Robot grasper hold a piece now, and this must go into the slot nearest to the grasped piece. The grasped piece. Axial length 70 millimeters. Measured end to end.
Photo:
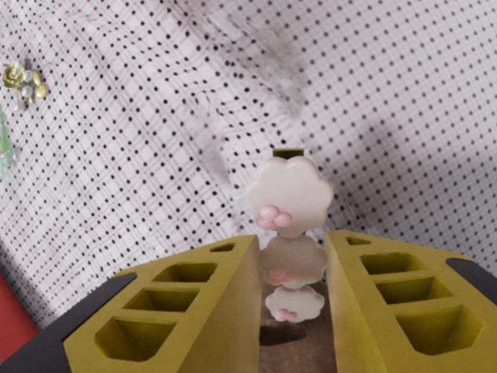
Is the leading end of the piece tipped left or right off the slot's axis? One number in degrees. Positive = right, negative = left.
+0.2
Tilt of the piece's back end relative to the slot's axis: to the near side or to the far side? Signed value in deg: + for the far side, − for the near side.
-0.1
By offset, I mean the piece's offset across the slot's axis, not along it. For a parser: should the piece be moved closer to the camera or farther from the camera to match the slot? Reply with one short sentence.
It should be moved closer to the camera.
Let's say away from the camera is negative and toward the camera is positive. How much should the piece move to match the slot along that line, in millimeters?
+2.9 mm
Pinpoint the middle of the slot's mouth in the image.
(275, 332)
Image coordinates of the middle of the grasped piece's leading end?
(296, 320)
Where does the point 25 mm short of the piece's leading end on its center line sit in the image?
(294, 281)
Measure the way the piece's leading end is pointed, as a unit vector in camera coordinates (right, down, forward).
[0.04, 0.74, 0.67]
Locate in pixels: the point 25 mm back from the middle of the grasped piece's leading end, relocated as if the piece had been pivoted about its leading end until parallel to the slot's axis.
(294, 281)
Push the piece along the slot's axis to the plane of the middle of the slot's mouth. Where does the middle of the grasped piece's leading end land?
(296, 323)
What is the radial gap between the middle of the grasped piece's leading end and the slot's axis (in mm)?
8.2
